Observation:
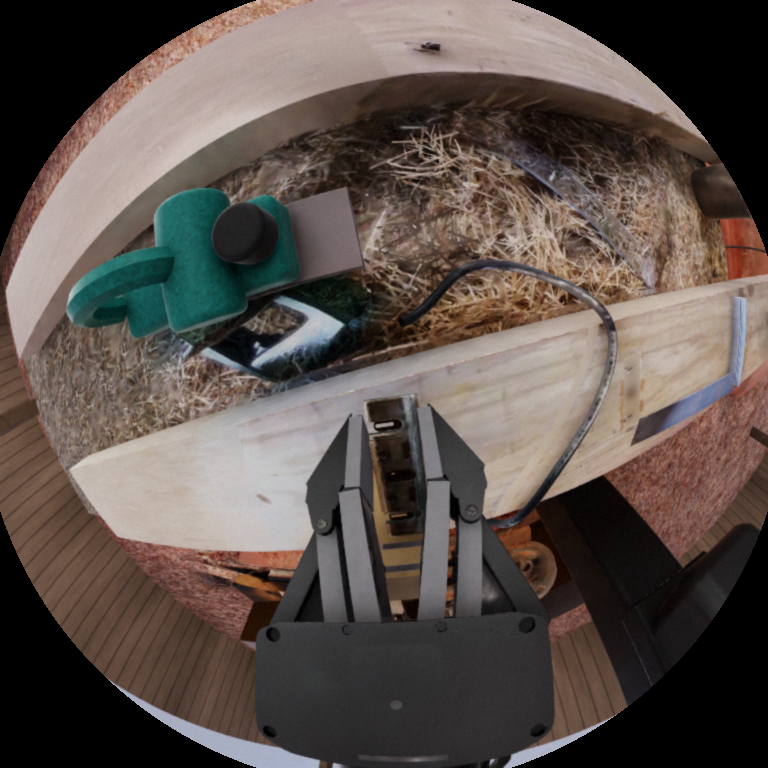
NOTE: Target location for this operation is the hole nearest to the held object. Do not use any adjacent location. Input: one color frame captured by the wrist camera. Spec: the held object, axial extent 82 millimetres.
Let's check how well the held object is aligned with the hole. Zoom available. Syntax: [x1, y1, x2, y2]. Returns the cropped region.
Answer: [290, 400, 490, 600]
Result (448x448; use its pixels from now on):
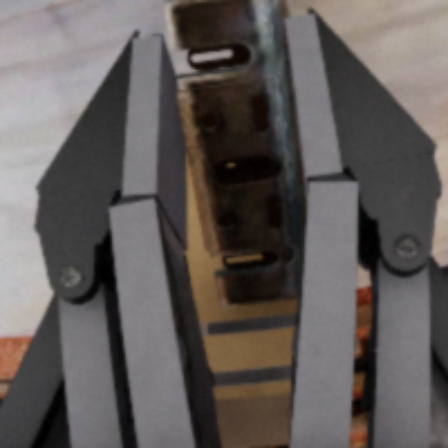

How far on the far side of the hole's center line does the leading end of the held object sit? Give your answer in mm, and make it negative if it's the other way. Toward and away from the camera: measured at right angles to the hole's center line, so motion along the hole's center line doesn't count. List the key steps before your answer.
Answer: Leading end at (271,299), hole at (260,324)
Gap along the axis ≈ 8.8 mm
Pushed straight in, it lands at (274,320)
Its miss has a component of 1.4 px away from the camera
Scale that way ≈ 2.77 px/mm
Offset = 1.4 / 2.77 = 0.5 mm
Final answer: 0.5

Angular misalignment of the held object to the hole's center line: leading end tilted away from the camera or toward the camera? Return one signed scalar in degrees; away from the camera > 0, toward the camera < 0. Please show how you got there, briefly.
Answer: If it were straight, the held object would be seen about 41° from end-on
It's seen about 51° from end-on
Its tail end leans 51 - 41 = 10° away from the camera, so its leading end points toward the camera
Final answer: -10
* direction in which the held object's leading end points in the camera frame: [0.15, 0.98, 0.13]
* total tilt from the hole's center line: 10 degrees
